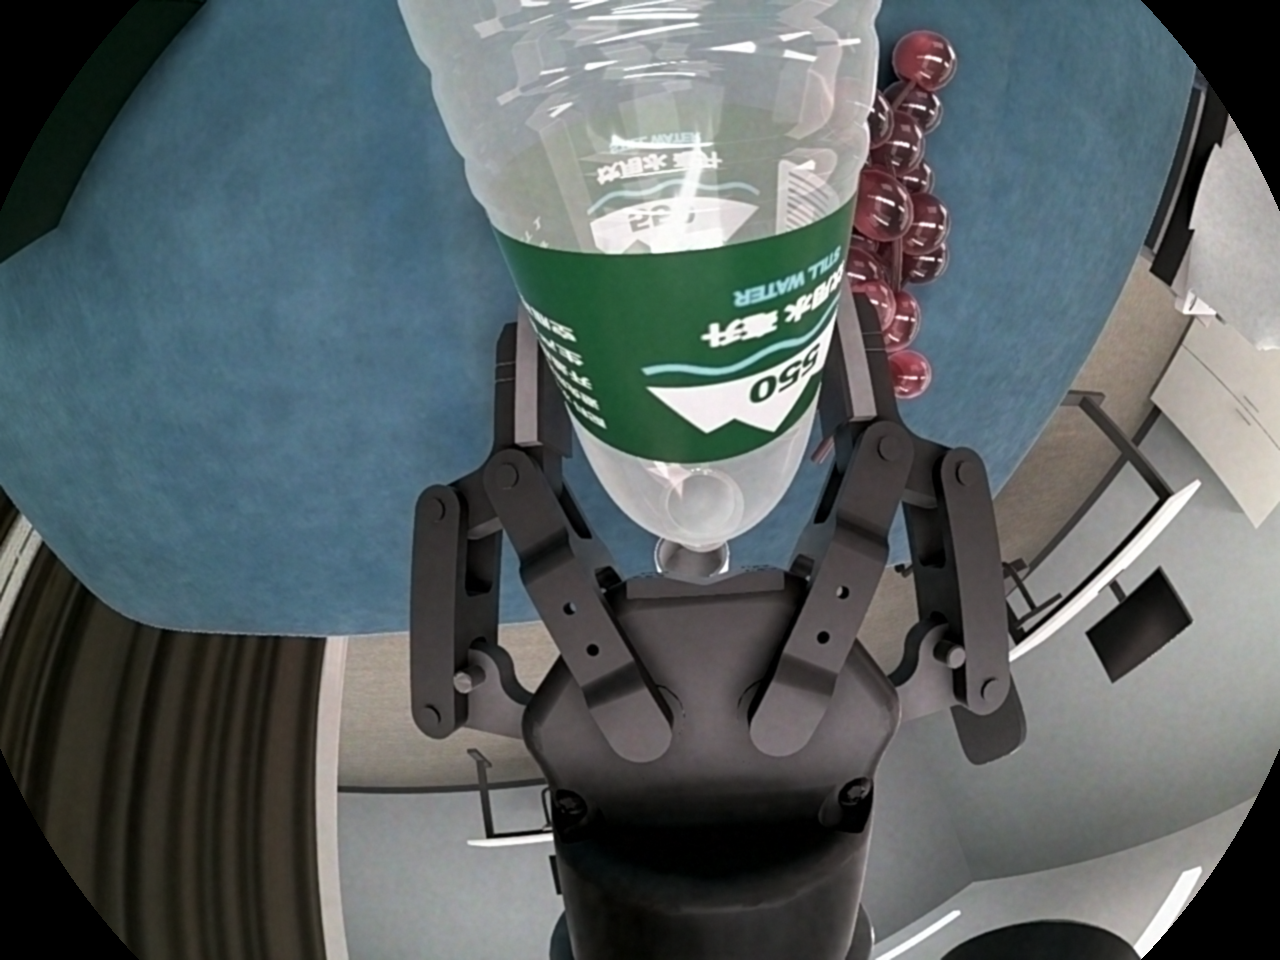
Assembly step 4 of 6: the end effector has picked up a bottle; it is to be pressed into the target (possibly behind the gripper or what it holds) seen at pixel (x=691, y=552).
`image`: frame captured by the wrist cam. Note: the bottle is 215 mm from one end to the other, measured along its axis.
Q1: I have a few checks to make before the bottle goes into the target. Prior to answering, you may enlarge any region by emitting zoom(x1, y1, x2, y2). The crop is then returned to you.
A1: zoom(500, 270, 890, 660)
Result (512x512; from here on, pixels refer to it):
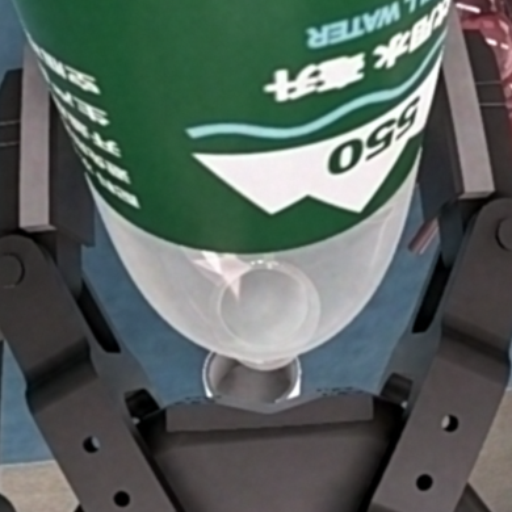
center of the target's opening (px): (251, 371)
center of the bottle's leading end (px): (265, 331)
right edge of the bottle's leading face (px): (306, 328)
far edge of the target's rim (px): (249, 336)
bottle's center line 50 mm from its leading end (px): (260, 252)
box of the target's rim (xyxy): [209, 336, 294, 408]
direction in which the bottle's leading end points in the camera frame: [0.14, 0.48, 0.87]
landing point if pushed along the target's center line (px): (266, 350)
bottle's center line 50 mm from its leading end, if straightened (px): (258, 218)
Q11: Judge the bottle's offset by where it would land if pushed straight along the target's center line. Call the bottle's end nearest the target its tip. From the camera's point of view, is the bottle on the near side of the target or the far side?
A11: The far side.
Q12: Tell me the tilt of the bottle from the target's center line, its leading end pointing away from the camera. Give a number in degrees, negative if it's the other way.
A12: 12
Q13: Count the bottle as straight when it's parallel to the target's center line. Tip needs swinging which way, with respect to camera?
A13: Toward the camera.
